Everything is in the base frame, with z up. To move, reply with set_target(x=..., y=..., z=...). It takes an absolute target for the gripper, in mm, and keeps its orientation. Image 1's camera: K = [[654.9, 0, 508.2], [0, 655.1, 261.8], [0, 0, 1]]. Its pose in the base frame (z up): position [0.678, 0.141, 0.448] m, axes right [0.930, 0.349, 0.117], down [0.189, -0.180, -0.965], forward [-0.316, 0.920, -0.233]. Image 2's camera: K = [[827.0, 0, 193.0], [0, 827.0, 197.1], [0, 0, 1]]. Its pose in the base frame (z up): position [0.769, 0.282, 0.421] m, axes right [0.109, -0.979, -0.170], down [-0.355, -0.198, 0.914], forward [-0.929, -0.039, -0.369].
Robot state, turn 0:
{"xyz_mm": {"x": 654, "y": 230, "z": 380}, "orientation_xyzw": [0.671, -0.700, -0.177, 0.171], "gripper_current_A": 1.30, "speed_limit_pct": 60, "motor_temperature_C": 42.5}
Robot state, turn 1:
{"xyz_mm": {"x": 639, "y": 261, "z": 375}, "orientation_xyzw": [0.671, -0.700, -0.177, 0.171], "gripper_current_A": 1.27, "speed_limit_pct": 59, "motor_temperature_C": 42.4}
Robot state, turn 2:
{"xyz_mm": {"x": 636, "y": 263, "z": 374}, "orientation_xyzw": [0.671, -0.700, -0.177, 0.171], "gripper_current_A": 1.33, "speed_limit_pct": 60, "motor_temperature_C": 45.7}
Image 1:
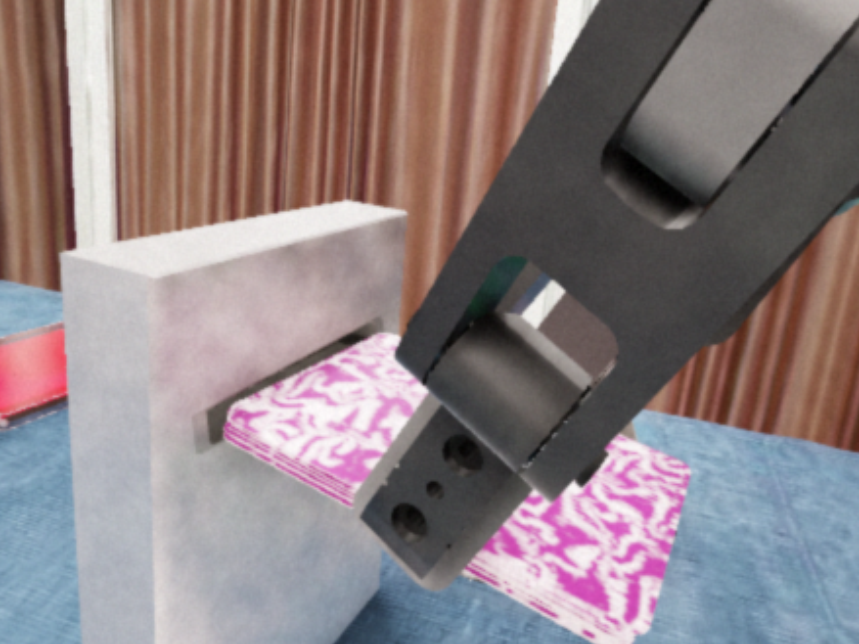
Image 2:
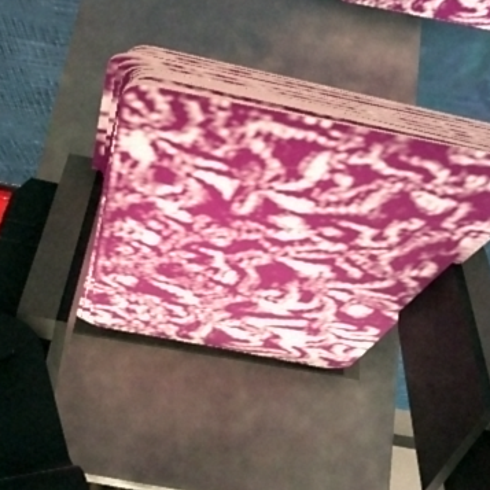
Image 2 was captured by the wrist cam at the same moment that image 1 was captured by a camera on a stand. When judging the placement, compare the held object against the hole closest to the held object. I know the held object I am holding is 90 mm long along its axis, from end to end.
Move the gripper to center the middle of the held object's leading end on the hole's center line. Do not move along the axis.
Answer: set_target(x=636, y=263, z=374)
